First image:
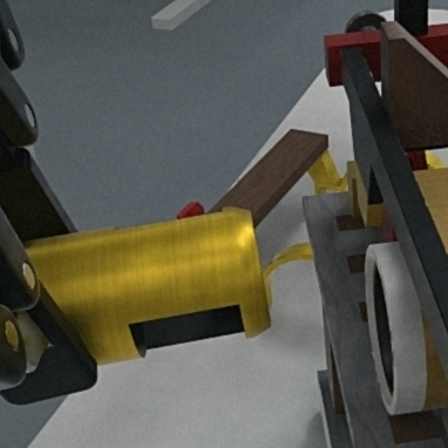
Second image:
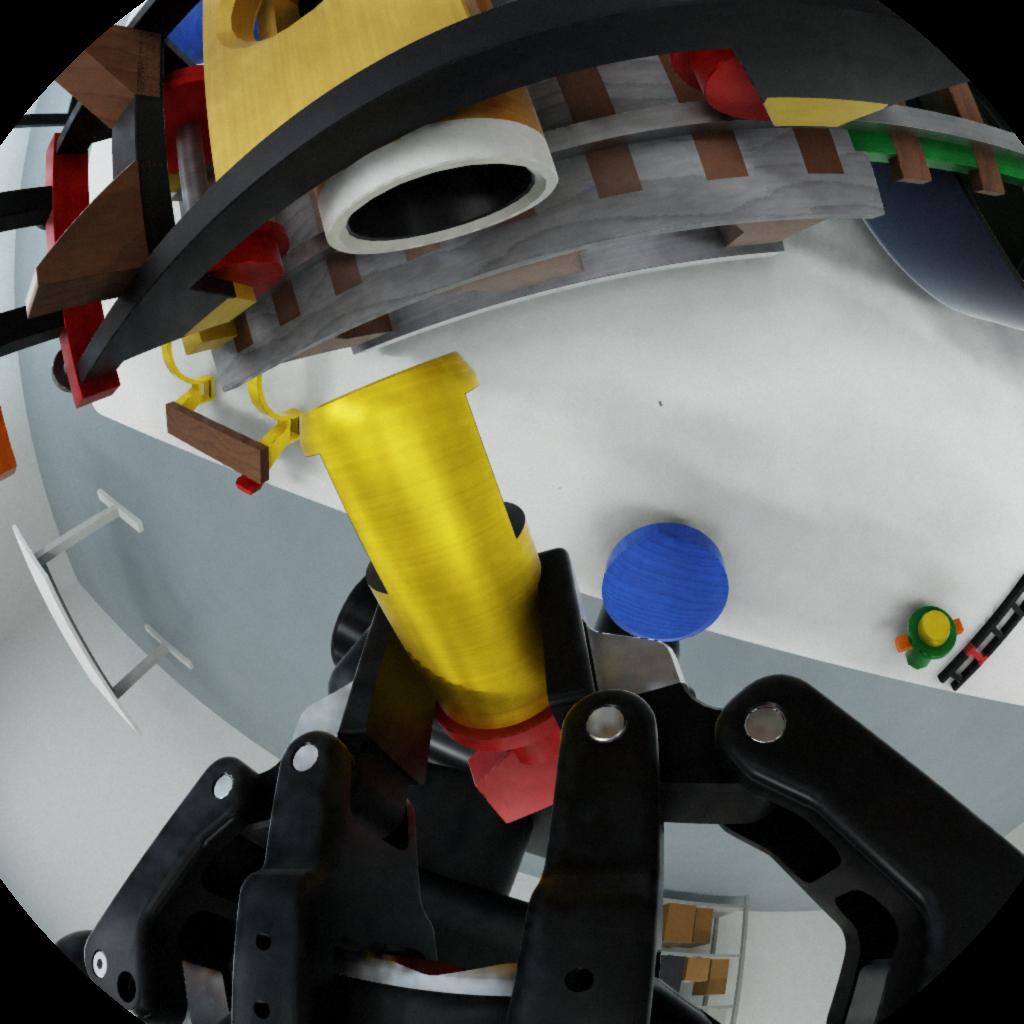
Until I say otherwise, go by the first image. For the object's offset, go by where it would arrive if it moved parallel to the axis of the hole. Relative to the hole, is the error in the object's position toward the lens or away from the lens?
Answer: Away from the lens

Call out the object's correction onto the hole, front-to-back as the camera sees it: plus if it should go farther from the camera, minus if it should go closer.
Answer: -5.3 mm

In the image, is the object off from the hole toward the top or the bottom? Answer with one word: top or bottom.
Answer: top

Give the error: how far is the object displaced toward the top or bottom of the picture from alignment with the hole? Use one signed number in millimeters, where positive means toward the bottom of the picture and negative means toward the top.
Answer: -18.3 mm

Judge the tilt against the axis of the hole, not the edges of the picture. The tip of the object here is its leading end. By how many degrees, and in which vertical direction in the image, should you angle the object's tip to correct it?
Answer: 2° down

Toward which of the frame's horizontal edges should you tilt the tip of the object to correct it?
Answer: Toward the bottom edge

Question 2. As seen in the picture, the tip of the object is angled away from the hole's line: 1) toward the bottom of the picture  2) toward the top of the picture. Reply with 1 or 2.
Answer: 2
